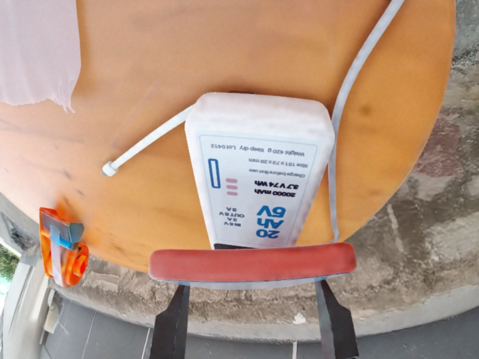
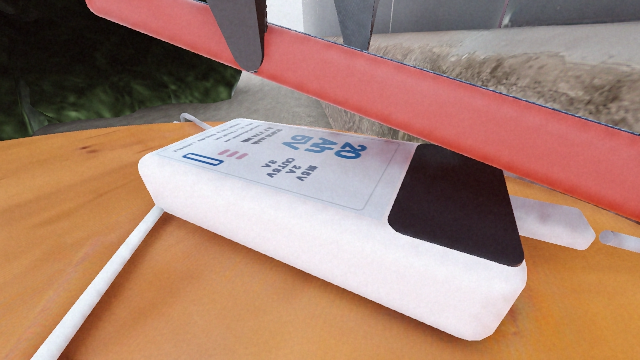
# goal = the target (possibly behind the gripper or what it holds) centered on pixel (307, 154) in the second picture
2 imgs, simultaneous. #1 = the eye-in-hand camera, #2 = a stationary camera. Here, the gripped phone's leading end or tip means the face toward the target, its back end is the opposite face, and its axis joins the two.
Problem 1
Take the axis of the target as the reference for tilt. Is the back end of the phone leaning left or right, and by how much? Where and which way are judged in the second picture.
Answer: Right, 17°
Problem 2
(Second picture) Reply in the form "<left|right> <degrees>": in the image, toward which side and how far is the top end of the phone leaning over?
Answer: right 17
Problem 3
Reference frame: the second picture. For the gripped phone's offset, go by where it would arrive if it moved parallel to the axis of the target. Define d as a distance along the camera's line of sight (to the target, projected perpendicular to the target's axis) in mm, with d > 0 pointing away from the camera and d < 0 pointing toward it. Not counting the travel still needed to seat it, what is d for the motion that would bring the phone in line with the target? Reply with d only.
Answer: 6.1
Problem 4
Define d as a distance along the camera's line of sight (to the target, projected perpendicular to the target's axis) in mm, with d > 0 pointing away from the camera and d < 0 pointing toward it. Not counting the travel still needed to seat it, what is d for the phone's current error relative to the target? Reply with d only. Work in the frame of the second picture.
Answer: -6.1
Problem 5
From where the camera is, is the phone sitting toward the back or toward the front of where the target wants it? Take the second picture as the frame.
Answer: front
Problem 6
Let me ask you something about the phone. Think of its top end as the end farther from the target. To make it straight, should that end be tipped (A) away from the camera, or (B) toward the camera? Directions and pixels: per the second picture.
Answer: B
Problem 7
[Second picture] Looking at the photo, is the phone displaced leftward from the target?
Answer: No
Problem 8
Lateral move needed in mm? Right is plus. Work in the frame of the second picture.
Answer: -21.3 mm
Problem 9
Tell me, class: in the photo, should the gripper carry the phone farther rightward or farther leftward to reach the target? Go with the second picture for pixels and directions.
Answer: It should carry it farther leftward.
